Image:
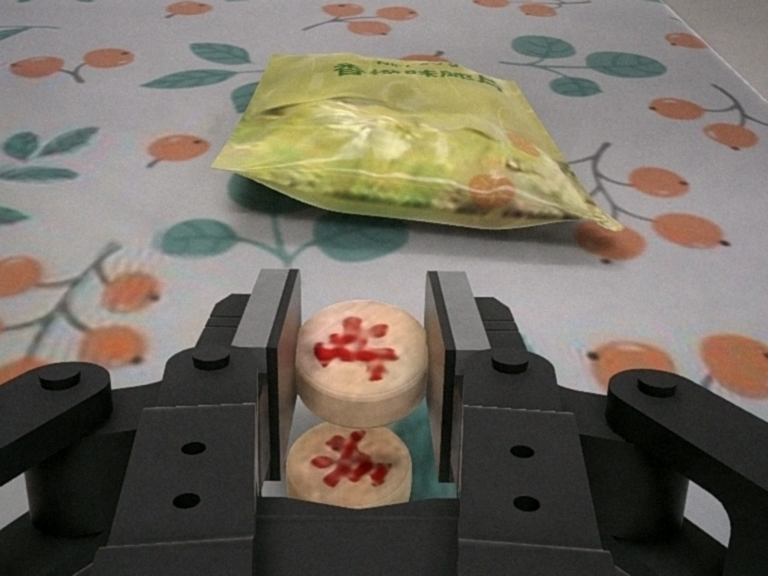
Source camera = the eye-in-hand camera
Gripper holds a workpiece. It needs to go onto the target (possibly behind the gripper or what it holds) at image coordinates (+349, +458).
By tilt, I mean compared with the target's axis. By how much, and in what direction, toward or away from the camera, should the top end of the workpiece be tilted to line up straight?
7.3° away from the camera
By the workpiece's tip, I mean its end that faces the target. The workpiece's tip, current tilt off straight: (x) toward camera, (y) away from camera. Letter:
y
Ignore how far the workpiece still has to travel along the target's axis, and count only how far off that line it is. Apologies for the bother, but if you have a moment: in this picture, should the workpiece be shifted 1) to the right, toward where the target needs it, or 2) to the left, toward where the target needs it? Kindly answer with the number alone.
2
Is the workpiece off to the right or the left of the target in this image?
The right
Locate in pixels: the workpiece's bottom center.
(362, 380)
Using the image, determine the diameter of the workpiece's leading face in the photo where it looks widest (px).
134
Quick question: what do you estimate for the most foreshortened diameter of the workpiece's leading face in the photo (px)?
99
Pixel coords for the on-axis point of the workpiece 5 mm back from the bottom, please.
(362, 361)
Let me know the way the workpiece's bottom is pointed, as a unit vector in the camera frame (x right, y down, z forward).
[-0.02, 0.75, 0.66]
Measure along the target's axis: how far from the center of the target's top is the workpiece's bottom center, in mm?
20.0 mm
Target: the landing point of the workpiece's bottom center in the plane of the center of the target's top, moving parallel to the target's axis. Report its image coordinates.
(360, 458)
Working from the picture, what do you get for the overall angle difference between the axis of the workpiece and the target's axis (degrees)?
7.3
